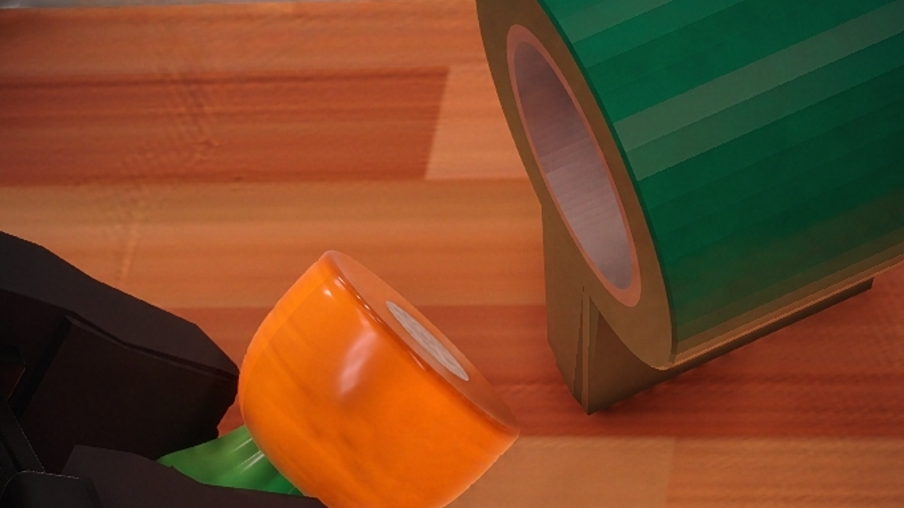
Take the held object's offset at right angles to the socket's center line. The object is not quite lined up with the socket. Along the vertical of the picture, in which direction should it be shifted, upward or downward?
Upward

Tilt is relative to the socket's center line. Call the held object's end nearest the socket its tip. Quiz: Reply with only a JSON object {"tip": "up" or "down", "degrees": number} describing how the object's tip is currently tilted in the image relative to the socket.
{"tip": "up", "degrees": 22}

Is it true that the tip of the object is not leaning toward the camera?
No

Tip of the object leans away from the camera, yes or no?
No

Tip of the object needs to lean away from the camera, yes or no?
Yes

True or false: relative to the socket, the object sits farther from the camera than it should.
False
